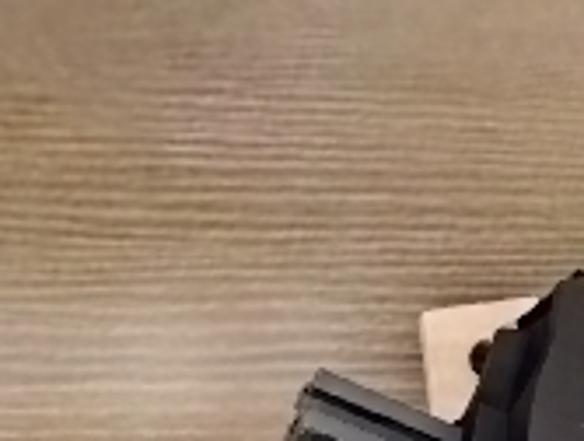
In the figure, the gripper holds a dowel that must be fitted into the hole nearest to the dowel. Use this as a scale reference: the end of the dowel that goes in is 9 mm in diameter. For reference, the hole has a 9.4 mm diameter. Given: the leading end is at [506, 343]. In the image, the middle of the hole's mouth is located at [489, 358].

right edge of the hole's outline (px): [509, 358]
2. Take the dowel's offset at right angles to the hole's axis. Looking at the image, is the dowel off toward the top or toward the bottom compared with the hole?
It's off toward the top of the image.
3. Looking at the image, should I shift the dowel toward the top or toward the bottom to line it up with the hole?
Shift it toward the bottom of the image.
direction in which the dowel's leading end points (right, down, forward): [-0.42, 0.25, 0.87]
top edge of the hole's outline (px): [489, 338]
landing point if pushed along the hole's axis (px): [503, 344]
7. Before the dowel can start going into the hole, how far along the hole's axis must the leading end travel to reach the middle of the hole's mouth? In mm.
Hard to tell when looking along the axis: roughly 0 to 14 mm. A look from the side would settle it.
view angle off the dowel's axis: 30.2 degrees
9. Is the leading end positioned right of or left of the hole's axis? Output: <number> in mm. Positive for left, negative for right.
-3.5
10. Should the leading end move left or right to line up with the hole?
left
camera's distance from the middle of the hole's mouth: 19.0 cm
